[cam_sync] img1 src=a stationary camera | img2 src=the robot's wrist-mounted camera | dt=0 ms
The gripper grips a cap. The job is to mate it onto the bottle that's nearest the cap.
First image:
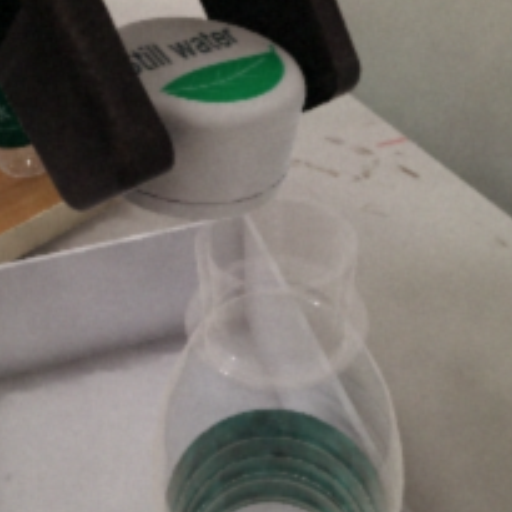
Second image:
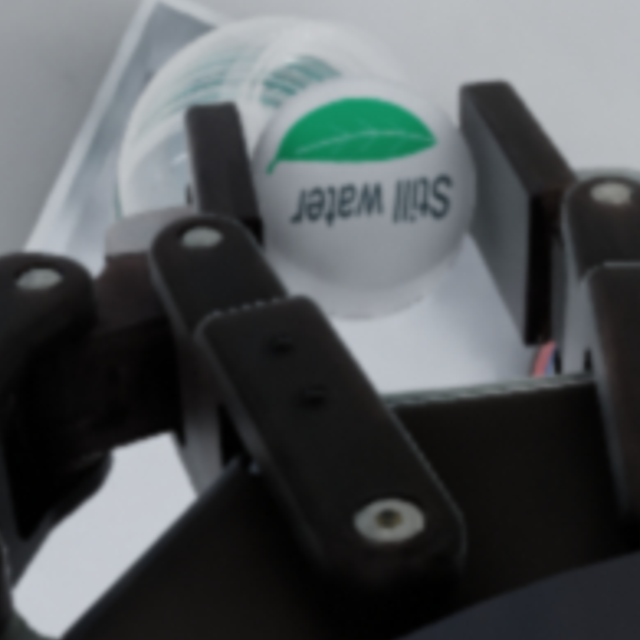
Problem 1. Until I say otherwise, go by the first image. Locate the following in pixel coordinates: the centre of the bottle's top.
x=275, y=238
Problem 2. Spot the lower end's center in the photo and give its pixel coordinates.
x=191, y=154
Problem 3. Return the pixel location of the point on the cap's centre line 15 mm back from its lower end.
x=200, y=68
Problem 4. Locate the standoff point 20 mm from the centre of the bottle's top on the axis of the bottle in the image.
x=276, y=117
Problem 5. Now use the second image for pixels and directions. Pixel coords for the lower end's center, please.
x=353, y=214
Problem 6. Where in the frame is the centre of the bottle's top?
x=330, y=100
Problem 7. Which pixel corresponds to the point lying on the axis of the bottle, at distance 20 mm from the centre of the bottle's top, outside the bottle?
x=353, y=73
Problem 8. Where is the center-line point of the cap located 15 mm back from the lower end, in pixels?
x=363, y=179
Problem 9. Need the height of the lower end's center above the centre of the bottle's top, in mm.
8.2 mm
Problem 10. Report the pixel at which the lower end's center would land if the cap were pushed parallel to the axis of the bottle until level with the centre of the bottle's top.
x=343, y=220
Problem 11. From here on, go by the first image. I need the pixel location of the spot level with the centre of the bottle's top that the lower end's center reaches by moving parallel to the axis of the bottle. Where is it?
x=195, y=196
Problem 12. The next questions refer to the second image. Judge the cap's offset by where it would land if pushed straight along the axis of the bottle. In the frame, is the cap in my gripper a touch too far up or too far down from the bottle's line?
down
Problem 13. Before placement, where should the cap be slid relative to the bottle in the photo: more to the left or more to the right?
It should be slid more to the left.
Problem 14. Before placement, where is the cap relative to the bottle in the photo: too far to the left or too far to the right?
It's too far to the right.
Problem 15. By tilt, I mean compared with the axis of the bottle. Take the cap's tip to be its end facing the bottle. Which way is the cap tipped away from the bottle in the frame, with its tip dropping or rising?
dropping
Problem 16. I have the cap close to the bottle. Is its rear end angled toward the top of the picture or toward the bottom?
Top
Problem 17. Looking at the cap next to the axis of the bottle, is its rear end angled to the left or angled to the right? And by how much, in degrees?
Left, 5°
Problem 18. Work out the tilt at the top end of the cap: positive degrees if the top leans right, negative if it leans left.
-5°
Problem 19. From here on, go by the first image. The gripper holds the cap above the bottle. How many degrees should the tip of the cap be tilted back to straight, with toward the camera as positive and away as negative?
+7°
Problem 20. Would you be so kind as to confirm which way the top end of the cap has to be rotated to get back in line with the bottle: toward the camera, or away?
Away
